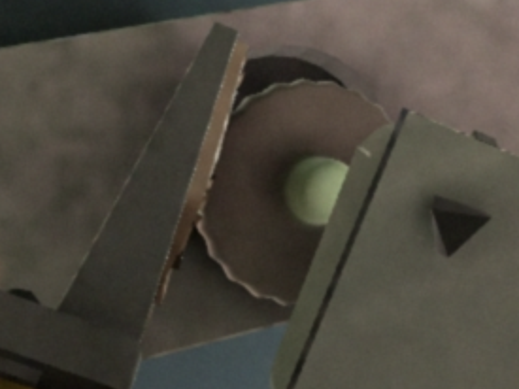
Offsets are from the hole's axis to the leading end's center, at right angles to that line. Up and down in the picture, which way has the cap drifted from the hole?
Down

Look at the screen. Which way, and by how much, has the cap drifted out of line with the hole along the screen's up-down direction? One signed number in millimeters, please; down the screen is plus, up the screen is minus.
+6.4 mm

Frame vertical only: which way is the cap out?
Toward the bottom

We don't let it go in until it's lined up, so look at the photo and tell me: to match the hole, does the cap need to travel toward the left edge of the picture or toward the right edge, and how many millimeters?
Toward the left edge, 1.9 mm

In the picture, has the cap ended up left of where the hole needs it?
No

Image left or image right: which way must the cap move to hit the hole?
Image left
